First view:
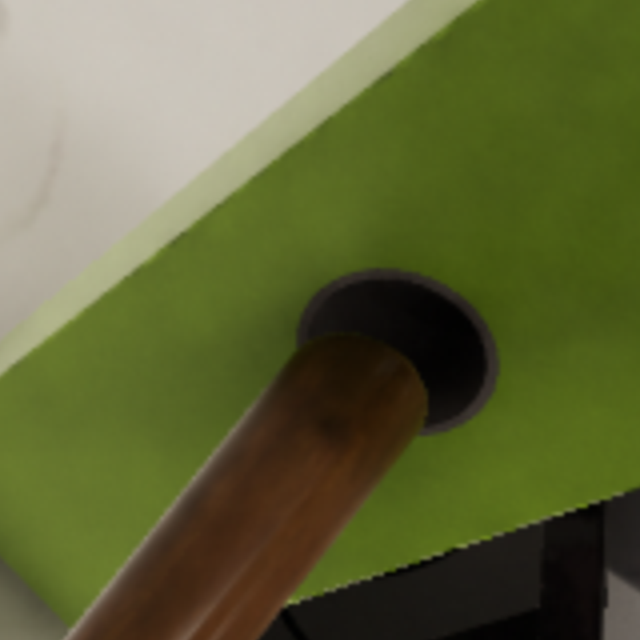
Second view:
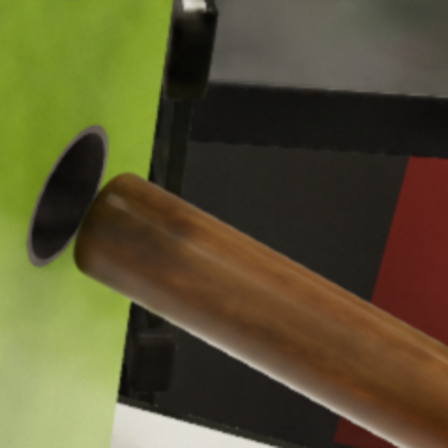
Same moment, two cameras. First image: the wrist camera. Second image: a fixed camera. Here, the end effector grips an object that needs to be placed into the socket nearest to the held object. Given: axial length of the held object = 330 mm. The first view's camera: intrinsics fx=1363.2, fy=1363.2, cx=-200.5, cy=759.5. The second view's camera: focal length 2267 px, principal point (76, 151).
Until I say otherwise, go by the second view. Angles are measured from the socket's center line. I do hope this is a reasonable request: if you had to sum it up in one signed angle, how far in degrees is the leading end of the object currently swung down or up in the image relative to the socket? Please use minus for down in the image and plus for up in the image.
+3°

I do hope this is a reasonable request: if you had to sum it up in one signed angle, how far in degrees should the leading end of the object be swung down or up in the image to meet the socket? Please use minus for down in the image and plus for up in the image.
-3°

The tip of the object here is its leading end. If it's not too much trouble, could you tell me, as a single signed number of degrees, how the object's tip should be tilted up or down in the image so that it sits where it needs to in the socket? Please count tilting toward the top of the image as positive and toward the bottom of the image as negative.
-3°

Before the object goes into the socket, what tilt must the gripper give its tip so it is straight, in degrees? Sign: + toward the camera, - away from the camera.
-2°

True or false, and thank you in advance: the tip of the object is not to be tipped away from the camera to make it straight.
False

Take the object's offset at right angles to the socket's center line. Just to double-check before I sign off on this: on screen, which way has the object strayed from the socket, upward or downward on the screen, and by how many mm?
Downward, 1 mm
